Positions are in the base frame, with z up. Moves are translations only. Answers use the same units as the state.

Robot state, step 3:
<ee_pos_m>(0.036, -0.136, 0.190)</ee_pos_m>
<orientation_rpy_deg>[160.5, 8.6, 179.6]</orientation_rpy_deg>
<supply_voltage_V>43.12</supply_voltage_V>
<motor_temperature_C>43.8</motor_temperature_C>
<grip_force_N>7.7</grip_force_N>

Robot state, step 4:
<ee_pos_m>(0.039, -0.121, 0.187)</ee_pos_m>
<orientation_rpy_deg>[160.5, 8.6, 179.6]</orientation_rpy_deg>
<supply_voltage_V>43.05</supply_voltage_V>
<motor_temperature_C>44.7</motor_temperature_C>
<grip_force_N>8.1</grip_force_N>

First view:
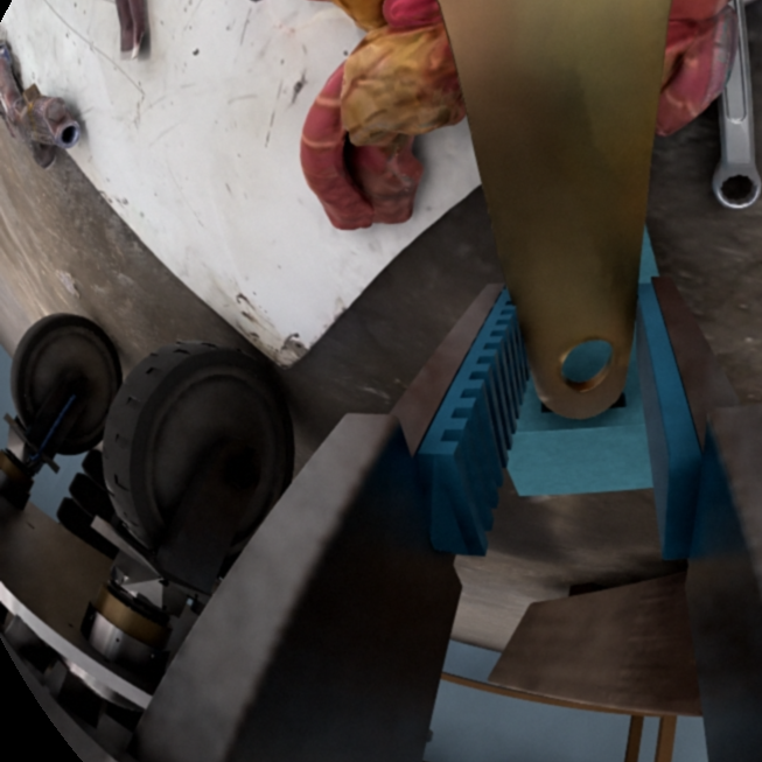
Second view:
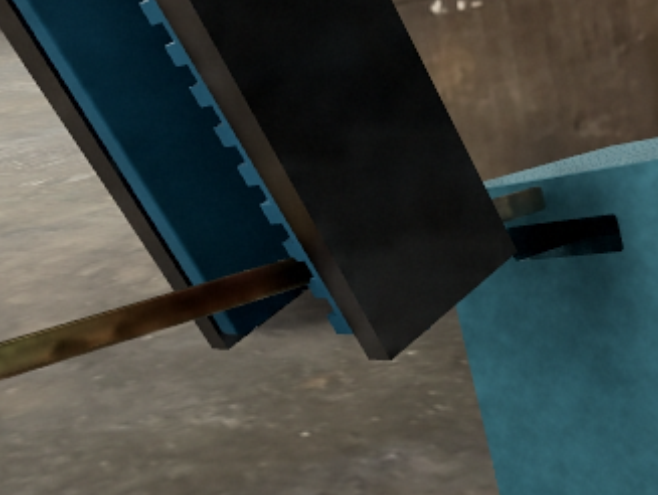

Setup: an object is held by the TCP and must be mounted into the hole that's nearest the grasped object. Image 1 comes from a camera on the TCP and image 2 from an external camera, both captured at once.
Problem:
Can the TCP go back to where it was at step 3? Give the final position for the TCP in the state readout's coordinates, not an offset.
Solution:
(0.036, -0.136, 0.190)

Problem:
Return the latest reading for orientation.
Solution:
[160.5, 8.6, 179.6]
